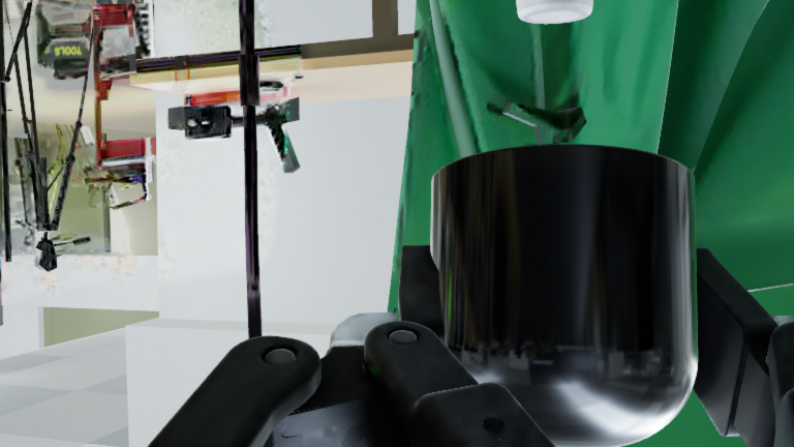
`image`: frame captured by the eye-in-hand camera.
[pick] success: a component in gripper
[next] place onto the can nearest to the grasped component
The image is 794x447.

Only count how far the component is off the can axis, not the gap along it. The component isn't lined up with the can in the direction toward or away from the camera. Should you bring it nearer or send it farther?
Farther
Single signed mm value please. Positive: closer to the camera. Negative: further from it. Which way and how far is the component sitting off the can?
3
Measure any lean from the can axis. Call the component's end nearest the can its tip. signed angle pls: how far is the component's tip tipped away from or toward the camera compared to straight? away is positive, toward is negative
+15°
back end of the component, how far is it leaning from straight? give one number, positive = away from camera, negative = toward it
-15°
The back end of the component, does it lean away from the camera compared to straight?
No
